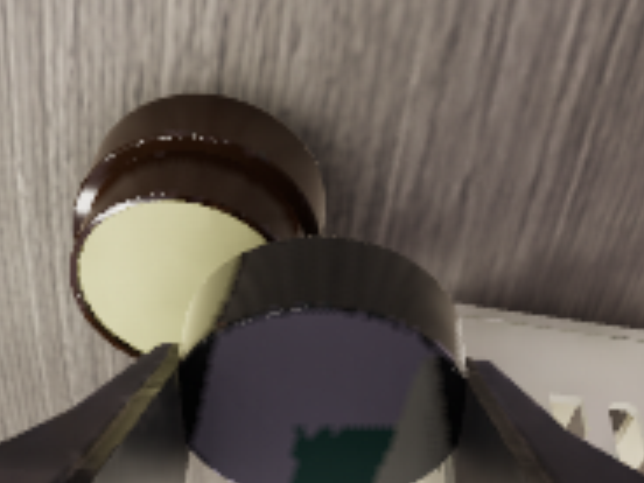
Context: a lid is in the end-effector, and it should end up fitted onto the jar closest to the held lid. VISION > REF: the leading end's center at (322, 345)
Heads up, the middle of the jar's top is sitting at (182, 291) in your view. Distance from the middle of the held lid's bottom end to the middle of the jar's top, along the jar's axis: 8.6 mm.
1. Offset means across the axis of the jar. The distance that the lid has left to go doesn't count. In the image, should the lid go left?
Yes
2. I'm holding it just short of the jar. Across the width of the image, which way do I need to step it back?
To the left.
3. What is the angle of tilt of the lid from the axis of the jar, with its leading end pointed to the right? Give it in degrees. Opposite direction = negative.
-1
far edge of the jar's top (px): (174, 373)
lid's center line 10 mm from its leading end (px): (320, 390)
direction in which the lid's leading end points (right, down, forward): [0.00, -0.59, 0.81]
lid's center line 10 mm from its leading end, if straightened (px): (319, 389)
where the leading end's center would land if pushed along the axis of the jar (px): (325, 309)
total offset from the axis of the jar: 24 mm
